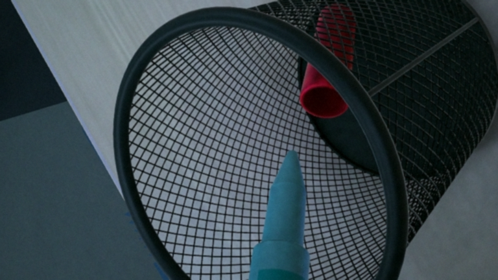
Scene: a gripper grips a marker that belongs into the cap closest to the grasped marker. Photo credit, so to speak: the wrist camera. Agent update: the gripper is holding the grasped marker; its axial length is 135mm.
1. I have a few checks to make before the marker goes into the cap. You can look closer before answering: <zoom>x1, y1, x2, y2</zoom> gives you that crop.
<zoom>190, 30, 380, 220</zoom>
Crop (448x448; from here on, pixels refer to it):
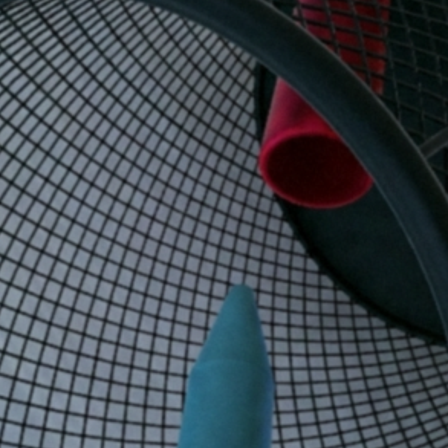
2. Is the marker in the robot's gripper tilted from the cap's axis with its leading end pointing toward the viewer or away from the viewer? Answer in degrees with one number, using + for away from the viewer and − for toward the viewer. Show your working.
If it were straight, the marker would be seen about 52° from end-on
It's seen about 54° from end-on
Its back end leans 54 - 52 = 2° away from the viewer, so its leading end points toward the viewer
Answer: -2
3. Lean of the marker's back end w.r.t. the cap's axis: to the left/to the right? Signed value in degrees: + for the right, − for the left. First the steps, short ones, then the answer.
Leading end at [241, 289]
20 mm back along its center line: [227, 417]
If it were straight, that would be at [218, 413]
The difference has a component of 10.0 px to the right
At about 8.04 px/mm, that's 10.0 / 8.04 = 1.2 mm
Its back end leans asin(1.2 / 20) = 3° that way, so its leading end points to the left
Answer: 3
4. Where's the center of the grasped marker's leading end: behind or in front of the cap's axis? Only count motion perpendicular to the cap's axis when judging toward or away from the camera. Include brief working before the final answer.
Leading end at [241, 289], cap at [316, 170]
Gap along the axis ≈ 20.6 mm
Pushed straight in, it lands at [263, 176]
Its miss has a component of 14.7 px away from the viewer
Scale that way ≈ 4.81 px/mm
Offset = 14.7 / 4.81 = 3.1 mm
Answer: behind
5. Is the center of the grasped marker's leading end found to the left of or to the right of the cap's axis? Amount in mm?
left, 7.1 mm
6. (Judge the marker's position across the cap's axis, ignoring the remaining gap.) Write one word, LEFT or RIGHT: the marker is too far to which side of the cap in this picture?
LEFT
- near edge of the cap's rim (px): [322, 136]
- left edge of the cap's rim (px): [266, 162]
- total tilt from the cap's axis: 4°
